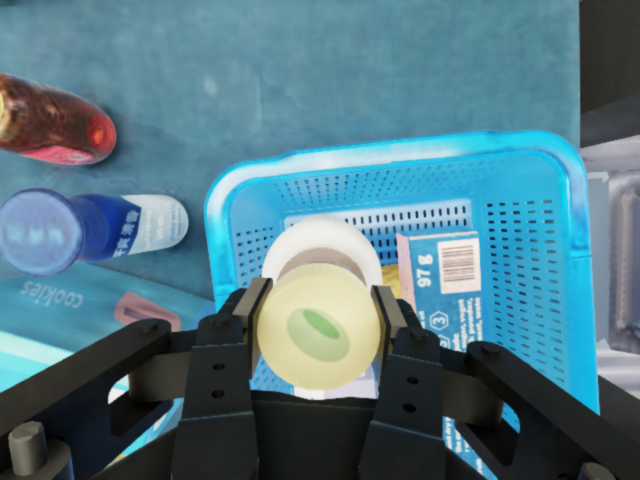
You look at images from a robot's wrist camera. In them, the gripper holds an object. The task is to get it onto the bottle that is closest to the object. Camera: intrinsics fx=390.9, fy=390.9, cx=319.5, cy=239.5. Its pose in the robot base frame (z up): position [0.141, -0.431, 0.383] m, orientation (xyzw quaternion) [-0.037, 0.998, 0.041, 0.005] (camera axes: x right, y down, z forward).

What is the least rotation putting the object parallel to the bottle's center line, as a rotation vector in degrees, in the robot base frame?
[5, 0, 0]
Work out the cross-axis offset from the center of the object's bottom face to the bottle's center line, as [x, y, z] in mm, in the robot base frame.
[-0.2, -0.6, 0.0]
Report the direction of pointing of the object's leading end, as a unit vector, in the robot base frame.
[0.00, -0.09, -1.00]
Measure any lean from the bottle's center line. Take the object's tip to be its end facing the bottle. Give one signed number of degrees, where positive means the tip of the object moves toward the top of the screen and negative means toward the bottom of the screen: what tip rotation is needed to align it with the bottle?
-5
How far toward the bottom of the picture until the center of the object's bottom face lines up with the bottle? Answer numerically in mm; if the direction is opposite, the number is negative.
-0.6
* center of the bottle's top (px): x=320, y=302
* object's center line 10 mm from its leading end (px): x=319, y=325
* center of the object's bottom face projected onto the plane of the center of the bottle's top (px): x=320, y=303
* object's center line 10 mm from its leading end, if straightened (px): x=319, y=323
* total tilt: 5°
